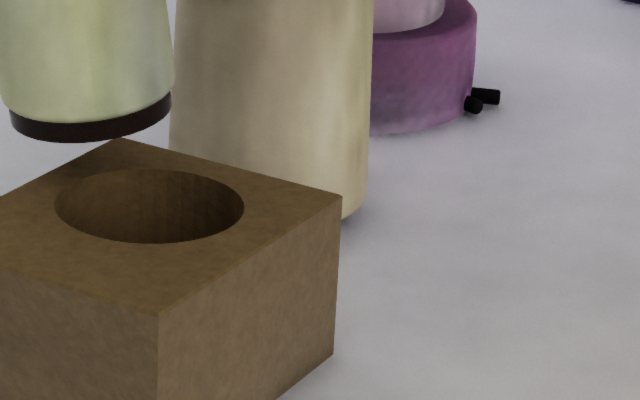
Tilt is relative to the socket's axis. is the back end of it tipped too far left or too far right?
left
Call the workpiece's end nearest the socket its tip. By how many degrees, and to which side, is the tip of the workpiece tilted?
7° to the right
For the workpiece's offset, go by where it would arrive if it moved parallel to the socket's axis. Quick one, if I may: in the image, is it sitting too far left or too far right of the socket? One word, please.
left
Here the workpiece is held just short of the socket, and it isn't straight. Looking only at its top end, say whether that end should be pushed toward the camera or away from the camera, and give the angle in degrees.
Away from the camera, 2°
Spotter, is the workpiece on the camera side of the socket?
No
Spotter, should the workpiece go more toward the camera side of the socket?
Yes
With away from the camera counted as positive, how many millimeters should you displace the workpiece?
-22.6 mm
